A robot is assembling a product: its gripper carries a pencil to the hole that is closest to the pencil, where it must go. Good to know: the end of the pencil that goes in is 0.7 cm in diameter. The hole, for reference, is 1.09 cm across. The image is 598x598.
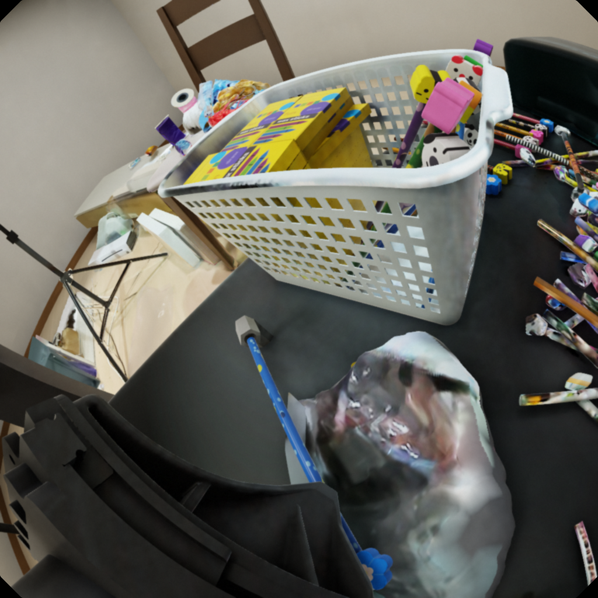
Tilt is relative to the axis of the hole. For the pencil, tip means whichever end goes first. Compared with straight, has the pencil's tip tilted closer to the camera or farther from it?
Closer to the camera.

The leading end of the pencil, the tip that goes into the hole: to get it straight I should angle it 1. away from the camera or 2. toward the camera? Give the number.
1
